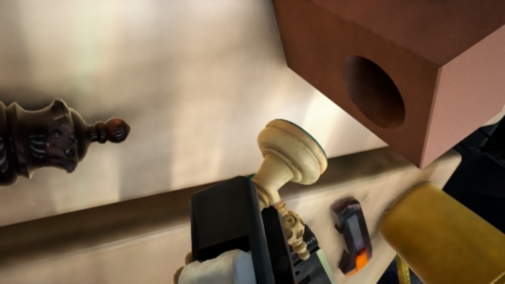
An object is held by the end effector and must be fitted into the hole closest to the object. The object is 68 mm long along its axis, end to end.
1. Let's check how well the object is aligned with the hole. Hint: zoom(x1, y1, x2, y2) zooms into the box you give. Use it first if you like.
zoom(210, 0, 470, 260)
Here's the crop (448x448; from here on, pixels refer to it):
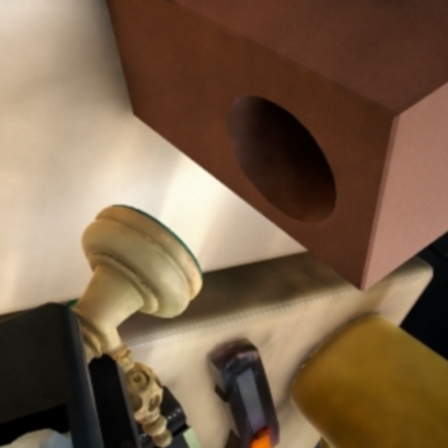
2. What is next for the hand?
Swing the object's back end 15° toward the top of the picture and 9° to the far side, pivoting on its leading end. Shift the object 0.07 cm toward the top of the picture and 2.23 cm to the near side. Then slide it straight in.
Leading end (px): x=152, y=246
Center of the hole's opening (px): x=276, y=160
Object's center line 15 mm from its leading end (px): x=111, y=294
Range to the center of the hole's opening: 12.1 cm
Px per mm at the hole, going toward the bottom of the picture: 5.1
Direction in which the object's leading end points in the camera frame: [0.64, -0.70, 0.31]
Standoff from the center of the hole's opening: 2.50 cm
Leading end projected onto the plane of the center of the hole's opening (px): x=237, y=189
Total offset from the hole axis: 2.23 cm
